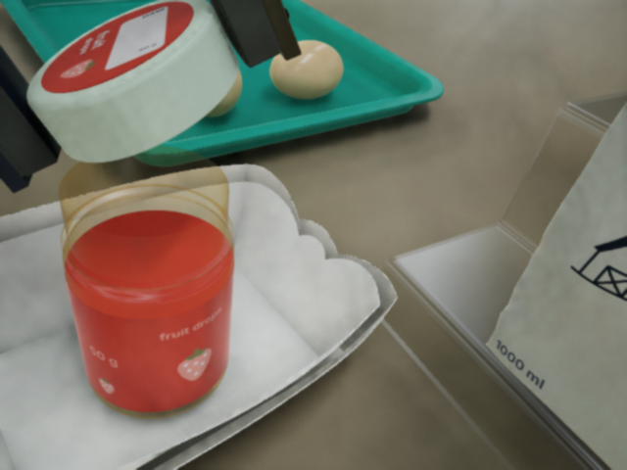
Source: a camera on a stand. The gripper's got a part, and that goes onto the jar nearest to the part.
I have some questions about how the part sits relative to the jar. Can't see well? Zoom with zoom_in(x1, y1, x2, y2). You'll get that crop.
zoom_in(0, 0, 300, 300)
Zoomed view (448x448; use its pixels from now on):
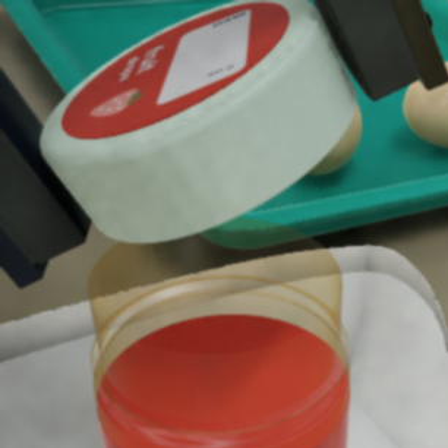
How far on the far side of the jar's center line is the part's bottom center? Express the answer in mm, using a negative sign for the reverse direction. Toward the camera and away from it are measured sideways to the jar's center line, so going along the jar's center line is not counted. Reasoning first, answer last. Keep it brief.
Bottom at (226, 150), jar at (219, 276)
Gap along the axis ≈ 20.0 mm
Pushed straight on, it lands at (232, 239)
Its miss has a component of 36.4 px further from the camera
Scale that way ≈ 2.71 px/mm
Offset = 36.4 / 2.71 = 13.4 mm
Answer: 13.4
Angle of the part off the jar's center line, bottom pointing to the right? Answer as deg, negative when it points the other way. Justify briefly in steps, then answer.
Bottom at (226, 150)
10 mm back along its center line: (198, 105)
If it were straight, that would be at (222, 100)
The difference has a component of 25.0 px to the left
At about 5.67 px/mm, that's 25.0 / 5.67 = 4.4 mm
Its top leans asin(4.4 / 10) = 26° that way, so its bottom points to the right
Answer: 26
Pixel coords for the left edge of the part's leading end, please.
(96, 210)
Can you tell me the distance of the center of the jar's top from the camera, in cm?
16.4 cm
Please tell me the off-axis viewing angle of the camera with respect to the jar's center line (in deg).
56°
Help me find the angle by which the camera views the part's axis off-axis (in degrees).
68°
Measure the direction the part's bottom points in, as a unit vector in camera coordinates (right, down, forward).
[0.32, 0.68, 0.67]
